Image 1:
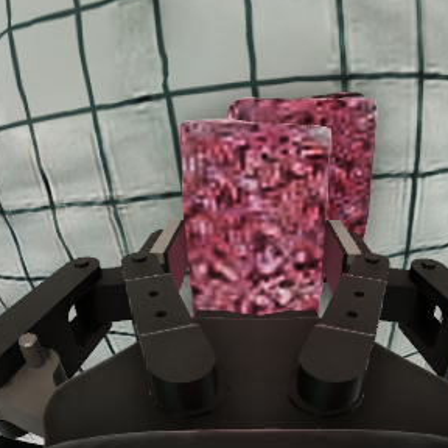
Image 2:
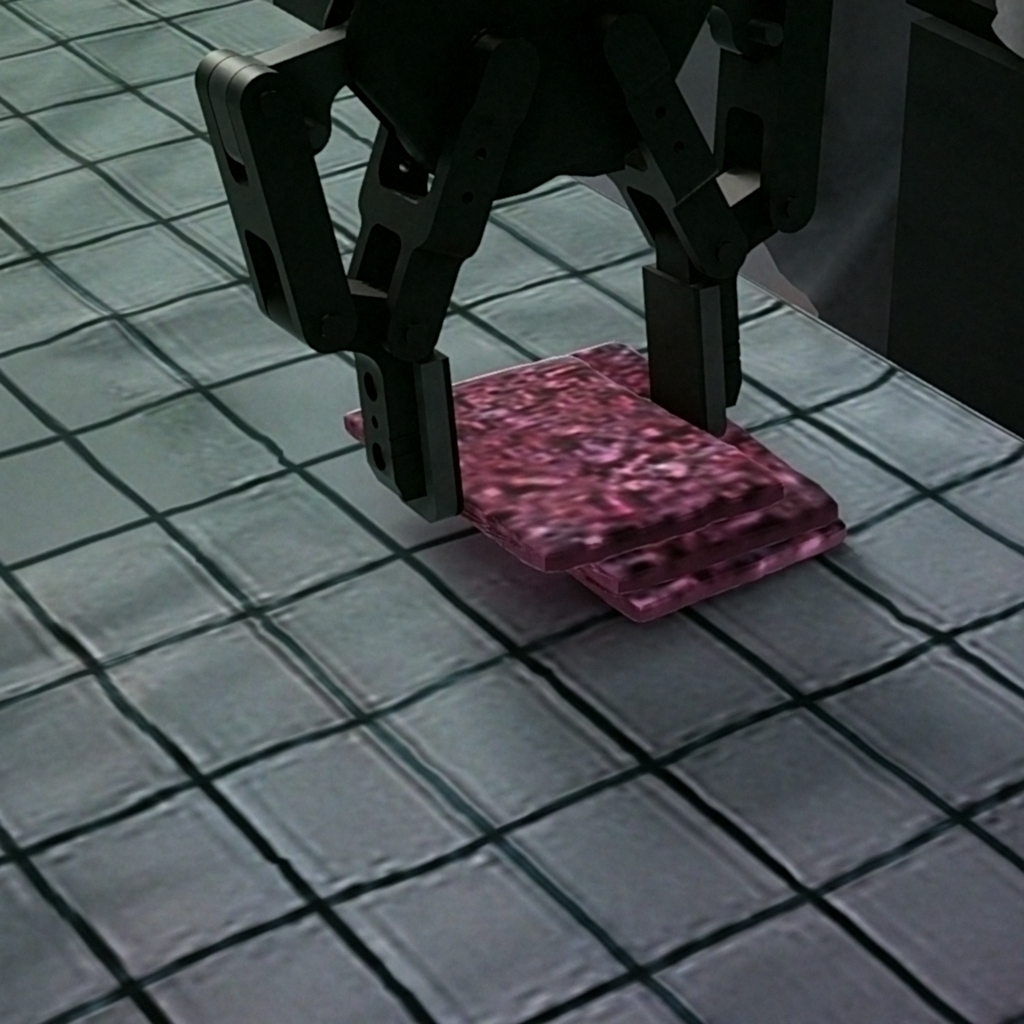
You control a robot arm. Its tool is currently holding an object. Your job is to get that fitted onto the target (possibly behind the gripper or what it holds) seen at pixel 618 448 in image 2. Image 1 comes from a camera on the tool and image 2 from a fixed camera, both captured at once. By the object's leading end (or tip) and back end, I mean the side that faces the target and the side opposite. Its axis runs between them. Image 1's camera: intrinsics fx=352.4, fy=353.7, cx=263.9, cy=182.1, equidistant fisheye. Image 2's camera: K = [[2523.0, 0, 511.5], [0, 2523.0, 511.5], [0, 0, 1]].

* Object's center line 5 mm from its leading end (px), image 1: (255, 238)
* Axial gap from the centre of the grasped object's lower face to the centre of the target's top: 8 mm
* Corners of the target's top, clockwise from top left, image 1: (232, 99), (379, 98), (359, 281), (242, 288)
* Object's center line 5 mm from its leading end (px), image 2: (554, 445)
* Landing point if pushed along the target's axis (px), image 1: (255, 225)
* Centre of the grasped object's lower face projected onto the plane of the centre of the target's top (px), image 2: (556, 495)
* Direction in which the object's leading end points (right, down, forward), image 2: [0.09, 0.91, 0.42]
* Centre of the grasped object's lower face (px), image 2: (556, 465)
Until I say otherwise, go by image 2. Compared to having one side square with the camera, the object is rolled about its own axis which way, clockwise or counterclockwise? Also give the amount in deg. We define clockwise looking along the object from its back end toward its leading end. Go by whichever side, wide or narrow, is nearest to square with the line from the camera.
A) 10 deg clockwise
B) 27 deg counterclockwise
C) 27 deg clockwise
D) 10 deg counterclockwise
B
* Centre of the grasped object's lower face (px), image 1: (255, 234)
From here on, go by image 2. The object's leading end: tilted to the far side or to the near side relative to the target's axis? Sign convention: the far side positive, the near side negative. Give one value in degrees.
-7
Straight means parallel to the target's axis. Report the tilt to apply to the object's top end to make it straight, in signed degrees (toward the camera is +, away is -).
+7°
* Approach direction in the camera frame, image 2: [0.01, 0.85, 0.52]
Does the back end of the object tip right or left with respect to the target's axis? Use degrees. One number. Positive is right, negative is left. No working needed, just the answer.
-4
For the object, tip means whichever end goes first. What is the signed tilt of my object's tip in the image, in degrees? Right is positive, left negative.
4°
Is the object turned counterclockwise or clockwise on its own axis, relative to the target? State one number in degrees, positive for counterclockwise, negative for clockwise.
-2
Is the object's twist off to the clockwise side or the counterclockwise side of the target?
clockwise
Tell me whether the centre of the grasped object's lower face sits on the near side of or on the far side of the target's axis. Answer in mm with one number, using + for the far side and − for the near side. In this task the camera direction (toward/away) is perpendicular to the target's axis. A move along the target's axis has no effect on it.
-21
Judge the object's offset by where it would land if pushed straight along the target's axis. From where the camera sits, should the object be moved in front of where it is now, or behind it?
behind
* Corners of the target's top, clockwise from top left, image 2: (405, 398), (621, 336), (847, 502), (614, 580)
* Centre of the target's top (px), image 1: (305, 203)
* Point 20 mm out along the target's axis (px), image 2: (619, 371)
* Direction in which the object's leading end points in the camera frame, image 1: [-0.03, -0.25, 0.97]
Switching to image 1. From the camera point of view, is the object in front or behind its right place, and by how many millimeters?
Behind, 7 mm
